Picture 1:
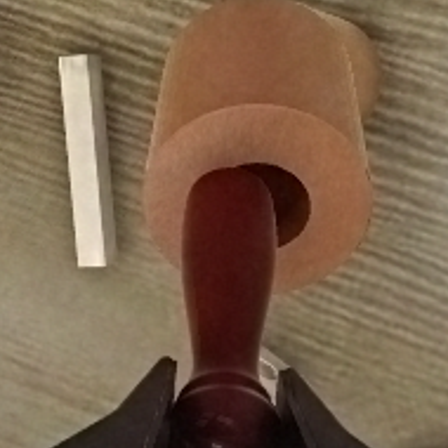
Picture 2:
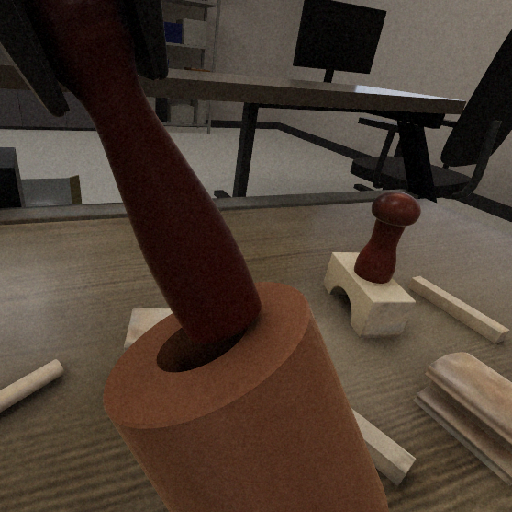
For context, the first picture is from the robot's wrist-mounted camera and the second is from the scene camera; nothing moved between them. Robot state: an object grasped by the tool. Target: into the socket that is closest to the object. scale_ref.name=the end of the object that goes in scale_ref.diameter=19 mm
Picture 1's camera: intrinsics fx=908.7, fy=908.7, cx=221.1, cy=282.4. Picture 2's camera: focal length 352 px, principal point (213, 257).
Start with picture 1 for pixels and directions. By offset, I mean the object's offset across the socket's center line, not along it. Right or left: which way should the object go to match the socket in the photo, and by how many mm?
Right, 5.7 mm
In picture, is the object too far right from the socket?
No
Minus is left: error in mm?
-5.7 mm
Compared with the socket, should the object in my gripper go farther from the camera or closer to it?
It should go farther from the camera.
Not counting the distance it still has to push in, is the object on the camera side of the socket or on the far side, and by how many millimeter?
On the camera side, 2.6 mm.
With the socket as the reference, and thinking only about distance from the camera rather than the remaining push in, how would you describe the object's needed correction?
Further from the camera
